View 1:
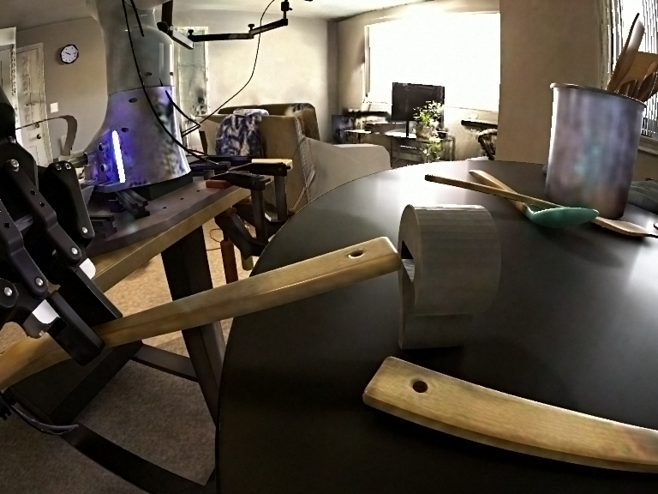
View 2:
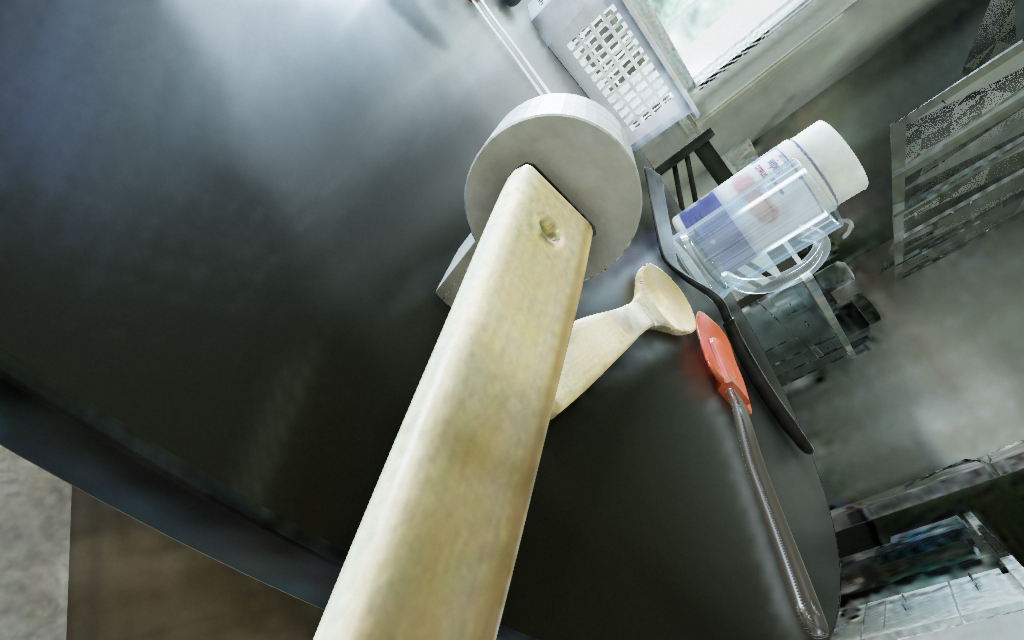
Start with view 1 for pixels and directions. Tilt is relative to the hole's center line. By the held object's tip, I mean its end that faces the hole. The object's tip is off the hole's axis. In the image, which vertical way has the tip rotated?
Up
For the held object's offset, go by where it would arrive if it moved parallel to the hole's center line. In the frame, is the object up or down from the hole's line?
It's up from the line in the frame.
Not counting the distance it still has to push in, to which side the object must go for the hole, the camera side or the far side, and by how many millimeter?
To the camera side, 0.8 mm.
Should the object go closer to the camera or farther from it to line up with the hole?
Closer
